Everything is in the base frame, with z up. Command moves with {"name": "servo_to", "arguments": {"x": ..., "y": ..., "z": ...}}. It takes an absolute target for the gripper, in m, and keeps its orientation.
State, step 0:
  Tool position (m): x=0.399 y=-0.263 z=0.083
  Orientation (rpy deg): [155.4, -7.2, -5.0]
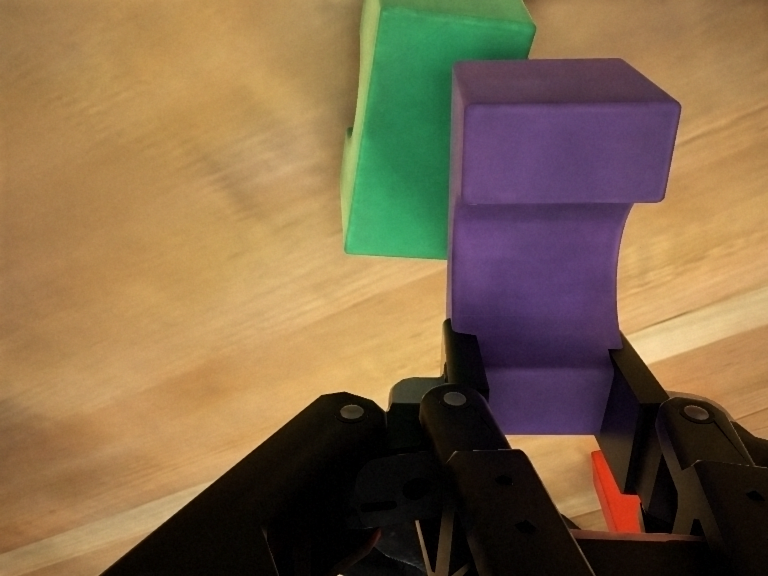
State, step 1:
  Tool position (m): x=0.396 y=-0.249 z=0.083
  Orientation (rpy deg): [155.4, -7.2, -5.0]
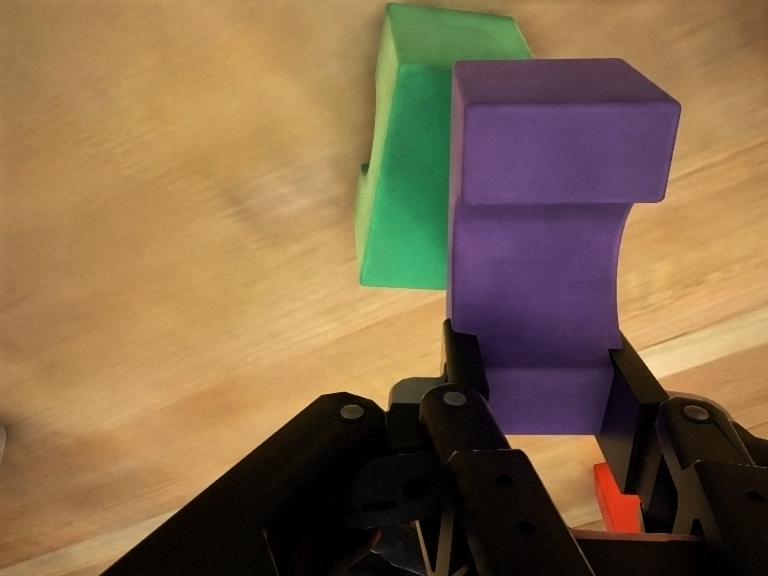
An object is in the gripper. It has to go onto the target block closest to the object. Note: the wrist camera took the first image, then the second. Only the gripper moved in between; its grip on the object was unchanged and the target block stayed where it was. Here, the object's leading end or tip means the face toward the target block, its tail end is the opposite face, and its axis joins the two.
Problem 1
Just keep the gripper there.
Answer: {"name": "servo_to", "arguments": {"x": 0.396, "y": -0.249, "z": 0.083}}
